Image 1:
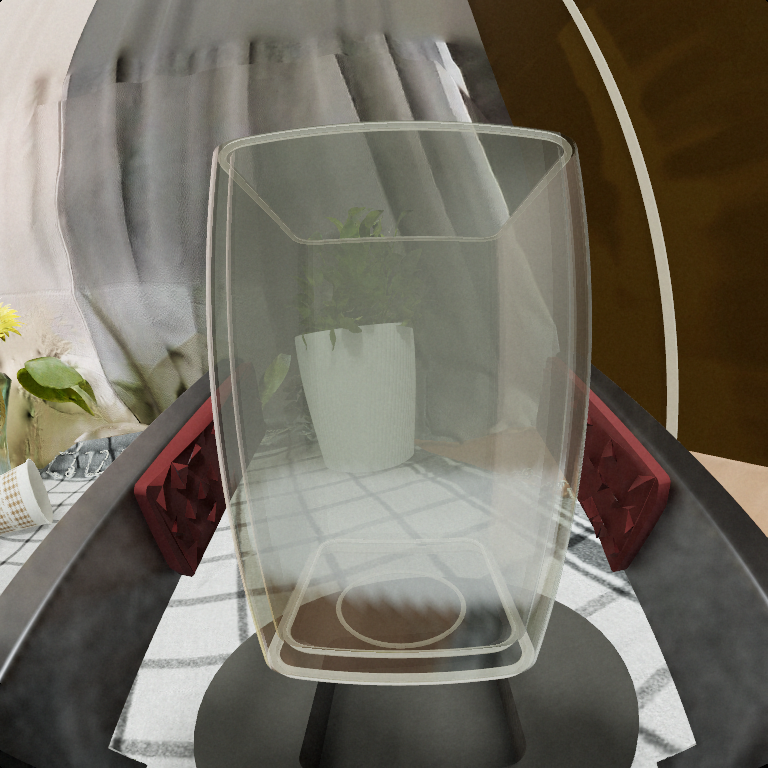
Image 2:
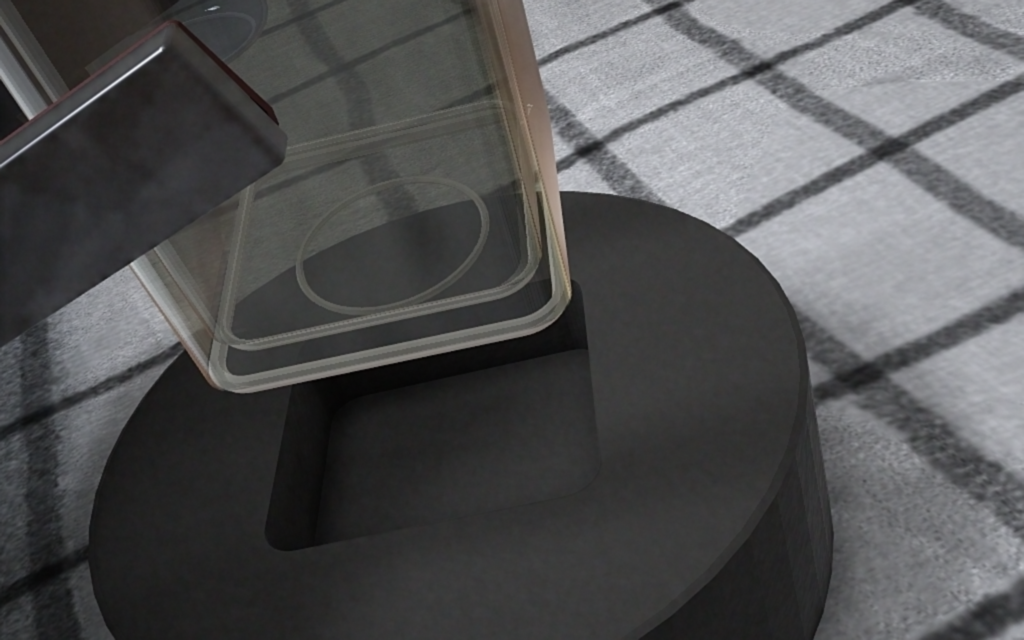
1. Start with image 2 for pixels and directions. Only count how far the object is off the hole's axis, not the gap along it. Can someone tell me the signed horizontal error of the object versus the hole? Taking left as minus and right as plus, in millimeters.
+4 mm

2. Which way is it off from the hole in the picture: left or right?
Right

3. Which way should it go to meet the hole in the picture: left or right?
Left

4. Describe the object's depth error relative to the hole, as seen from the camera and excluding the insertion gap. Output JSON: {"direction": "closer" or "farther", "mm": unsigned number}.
{"direction": "closer", "mm": 2}

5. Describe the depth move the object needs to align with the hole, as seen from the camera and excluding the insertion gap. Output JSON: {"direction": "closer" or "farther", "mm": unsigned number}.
{"direction": "farther", "mm": 2}

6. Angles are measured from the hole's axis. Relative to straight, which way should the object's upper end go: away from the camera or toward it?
Its upper end should go away from the camera.

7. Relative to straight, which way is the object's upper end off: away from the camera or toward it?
Its upper end is off toward the camera.

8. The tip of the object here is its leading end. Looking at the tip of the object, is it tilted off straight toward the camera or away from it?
Away
